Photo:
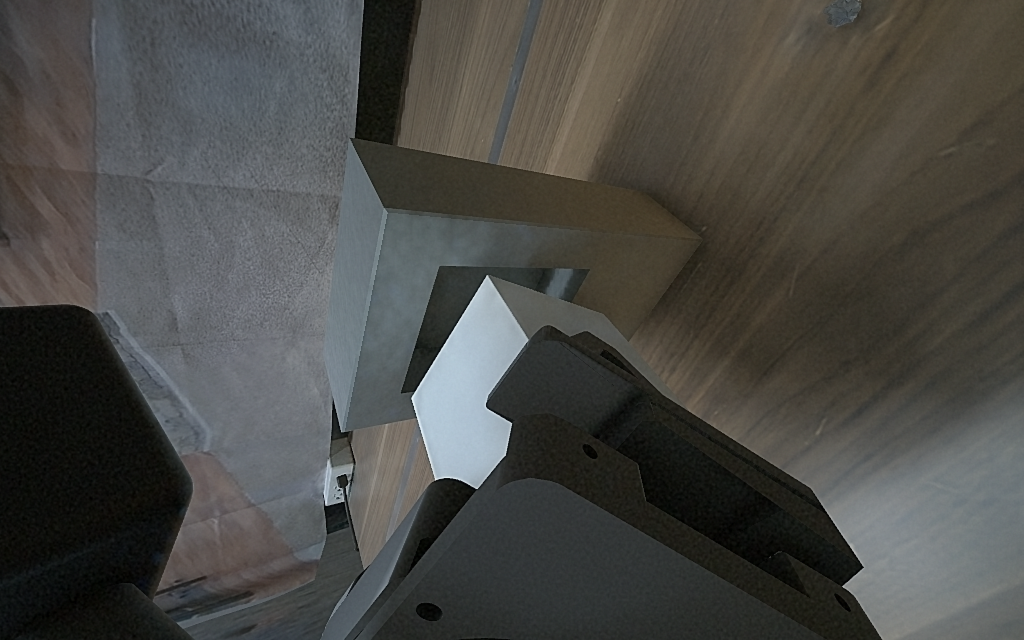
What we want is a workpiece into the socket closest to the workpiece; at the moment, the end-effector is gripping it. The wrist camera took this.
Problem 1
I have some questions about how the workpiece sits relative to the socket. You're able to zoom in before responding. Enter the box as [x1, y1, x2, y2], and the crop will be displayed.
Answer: [320, 160, 640, 480]
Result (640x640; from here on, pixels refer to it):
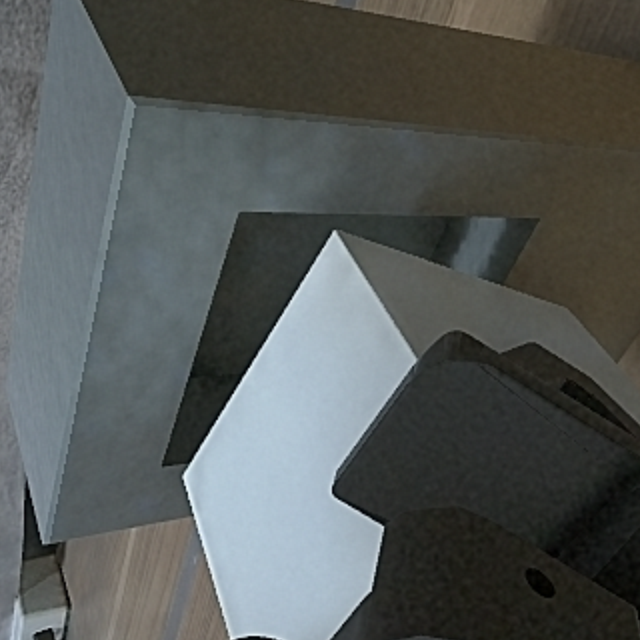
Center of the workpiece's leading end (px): (382, 388)
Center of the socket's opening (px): (350, 343)
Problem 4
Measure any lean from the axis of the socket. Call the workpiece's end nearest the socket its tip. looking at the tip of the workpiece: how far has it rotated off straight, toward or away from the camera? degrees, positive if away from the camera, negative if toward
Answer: +7.3°
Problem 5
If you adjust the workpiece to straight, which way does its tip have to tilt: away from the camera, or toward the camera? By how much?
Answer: Toward the camera, 7.3 degrees
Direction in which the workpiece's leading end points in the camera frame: [-0.38, -0.62, 0.69]
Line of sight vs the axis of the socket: 54.1 degrees
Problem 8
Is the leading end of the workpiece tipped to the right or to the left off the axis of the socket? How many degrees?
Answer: 1.0 degrees right
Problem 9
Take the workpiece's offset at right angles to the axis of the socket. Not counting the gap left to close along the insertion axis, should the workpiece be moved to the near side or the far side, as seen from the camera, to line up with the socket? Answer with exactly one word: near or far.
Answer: near
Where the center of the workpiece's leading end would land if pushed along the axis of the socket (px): (361, 353)
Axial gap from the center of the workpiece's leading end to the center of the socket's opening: 10.6 mm
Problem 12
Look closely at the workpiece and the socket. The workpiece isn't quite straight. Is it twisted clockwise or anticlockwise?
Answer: clockwise
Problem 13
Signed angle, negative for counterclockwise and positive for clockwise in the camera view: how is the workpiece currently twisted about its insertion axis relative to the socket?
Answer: 14.3°
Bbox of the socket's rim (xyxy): [160, 211, 540, 467]
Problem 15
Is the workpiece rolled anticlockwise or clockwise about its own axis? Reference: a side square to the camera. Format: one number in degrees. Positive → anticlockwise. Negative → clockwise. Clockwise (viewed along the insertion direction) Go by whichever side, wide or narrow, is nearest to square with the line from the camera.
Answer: 35.9
